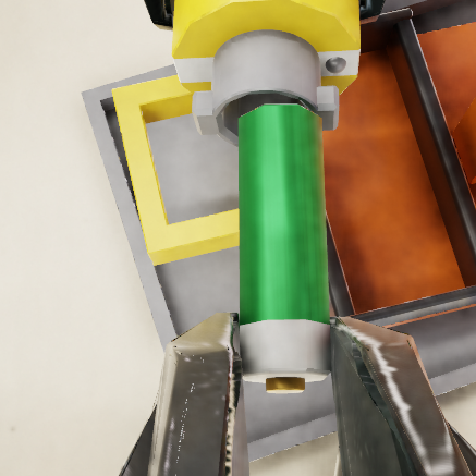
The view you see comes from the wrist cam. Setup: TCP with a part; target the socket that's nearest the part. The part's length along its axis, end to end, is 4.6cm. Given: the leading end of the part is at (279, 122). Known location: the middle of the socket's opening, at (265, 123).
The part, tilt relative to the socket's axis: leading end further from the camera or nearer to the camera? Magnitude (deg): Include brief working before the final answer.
Leading end at (279, 122)
30 mm back along its center line: (282, 291)
If it were straight, that would be at (278, 287)
The difference has a component of 5.2 px further from the camera
At about 2.04 px/mm, that's 5.2 / 2.04 = 2.5 mm
Its back end leans asin(2.5 / 30) = 5° that way, so its leading end points nearer to the camera
Answer: 5° nearer
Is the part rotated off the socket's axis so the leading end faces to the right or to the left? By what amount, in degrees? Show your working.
Leading end at (279, 122)
30 mm back along its center line: (282, 291)
If it were straight, that would be at (278, 287)
The difference has a component of 4.5 px to the right
At about 6.28 px/mm, that's 4.5 / 6.28 = 0.7 mm
Its back end leans asin(0.7 / 30) = 1° that way, so its leading end points to the left
Answer: 1° left
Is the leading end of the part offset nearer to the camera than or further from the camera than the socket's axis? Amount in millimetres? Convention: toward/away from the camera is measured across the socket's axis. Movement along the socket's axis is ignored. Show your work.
Leading end at (279, 122), socket at (265, 123)
Gap along the axis ≈ 3.0 mm
Pushed straight in, it lands at (279, 107)
Its miss has a component of 15.6 px nearer to the camera
Scale that way ≈ 3.26 px/mm
Offset = 15.6 / 3.26 = 4.8 mm
Answer: 4.8 mm nearer
